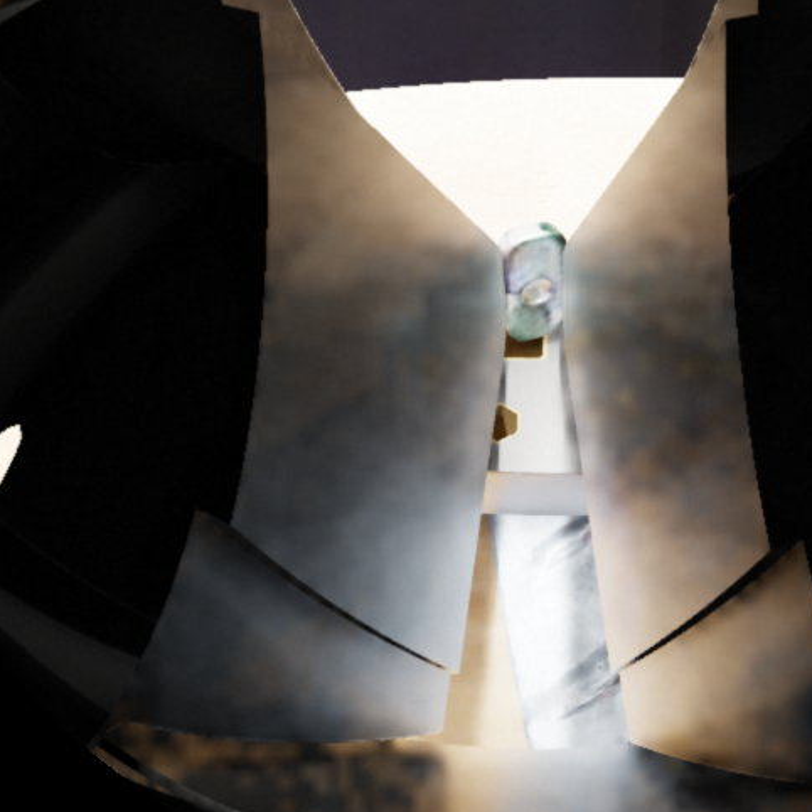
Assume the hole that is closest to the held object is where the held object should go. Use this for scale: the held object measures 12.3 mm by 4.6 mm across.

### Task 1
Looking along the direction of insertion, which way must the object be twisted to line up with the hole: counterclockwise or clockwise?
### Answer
clockwise

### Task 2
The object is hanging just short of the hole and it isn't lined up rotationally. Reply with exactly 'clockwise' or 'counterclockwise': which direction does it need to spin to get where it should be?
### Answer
clockwise

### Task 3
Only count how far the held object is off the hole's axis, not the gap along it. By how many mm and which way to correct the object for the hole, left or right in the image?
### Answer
6.3 mm left

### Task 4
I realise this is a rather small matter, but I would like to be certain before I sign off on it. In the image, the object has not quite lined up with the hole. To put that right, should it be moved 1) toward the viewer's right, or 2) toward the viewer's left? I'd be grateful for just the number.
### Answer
2

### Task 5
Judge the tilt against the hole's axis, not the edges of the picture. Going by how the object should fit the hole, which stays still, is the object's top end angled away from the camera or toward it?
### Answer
The top end is angled 8 degrees away from the camera.

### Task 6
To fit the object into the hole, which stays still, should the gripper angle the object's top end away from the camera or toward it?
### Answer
Angle the top end 8 degrees toward the camera.

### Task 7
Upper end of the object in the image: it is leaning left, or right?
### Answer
right

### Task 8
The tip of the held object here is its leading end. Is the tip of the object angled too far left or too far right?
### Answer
Too far left
